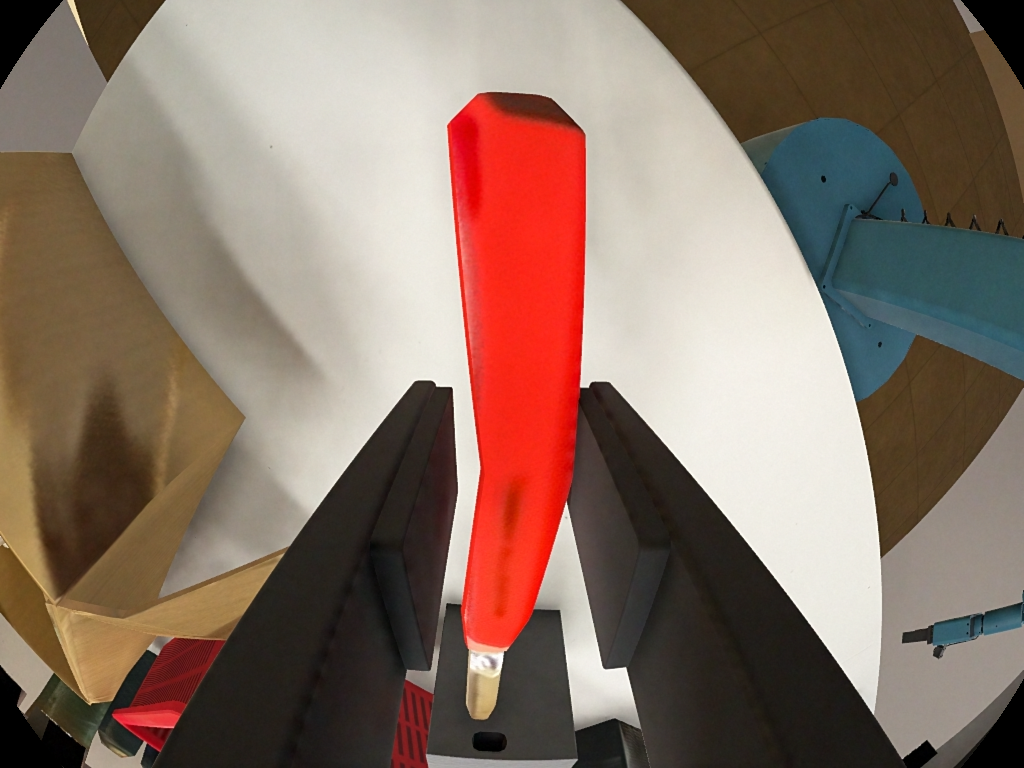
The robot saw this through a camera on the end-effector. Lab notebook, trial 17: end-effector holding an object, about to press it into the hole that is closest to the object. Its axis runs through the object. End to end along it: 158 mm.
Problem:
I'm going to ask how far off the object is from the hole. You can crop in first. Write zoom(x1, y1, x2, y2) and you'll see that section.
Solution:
zoom(420, 658, 530, 768)
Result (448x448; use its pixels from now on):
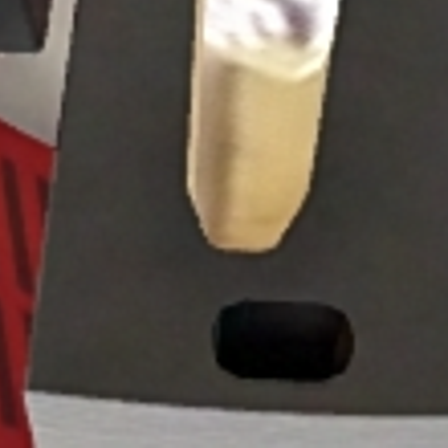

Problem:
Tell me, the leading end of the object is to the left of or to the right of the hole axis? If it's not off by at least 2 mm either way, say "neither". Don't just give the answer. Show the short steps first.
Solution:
Leading end at (242, 230), hole at (282, 340)
Gap along the axis ≈ 16.8 mm
Pushed straight in, it lands at (234, 298)
Its miss has a component of 53.8 px to the left
Scale that way ≈ 11.74 px/mm
Offset = 53.8 / 11.74 = 4.6 mm
So: Left

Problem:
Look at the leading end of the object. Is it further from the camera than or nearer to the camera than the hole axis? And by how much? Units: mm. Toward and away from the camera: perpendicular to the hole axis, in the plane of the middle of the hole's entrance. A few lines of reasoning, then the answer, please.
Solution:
Leading end at (242, 230), hole at (282, 340)
Gap along the axis ≈ 16.8 mm
Pushed straight in, it lands at (234, 298)
Its miss has a component of 35.2 px further from the camera
Scale that way ≈ 9.69 px/mm
Offset = 35.2 / 9.69 = 3.6 mm
So: Further, 3.6 mm

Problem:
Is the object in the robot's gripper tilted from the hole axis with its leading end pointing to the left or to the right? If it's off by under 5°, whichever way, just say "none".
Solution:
none

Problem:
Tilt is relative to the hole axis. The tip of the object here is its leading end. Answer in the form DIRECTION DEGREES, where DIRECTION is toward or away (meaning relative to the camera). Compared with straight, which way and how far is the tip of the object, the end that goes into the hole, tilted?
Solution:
toward 4

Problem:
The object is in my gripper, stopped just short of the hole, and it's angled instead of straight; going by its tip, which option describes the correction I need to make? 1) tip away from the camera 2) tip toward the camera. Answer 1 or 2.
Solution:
1

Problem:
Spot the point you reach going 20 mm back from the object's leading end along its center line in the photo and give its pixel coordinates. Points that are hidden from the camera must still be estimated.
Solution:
(251, 110)

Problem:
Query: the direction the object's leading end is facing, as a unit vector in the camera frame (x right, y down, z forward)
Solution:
[-0.08, 0.96, 0.27]

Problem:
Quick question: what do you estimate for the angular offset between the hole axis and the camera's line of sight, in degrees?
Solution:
20°

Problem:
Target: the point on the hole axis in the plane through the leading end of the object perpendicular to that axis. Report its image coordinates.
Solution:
(295, 276)

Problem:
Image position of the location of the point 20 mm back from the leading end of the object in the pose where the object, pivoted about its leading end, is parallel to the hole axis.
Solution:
(254, 128)
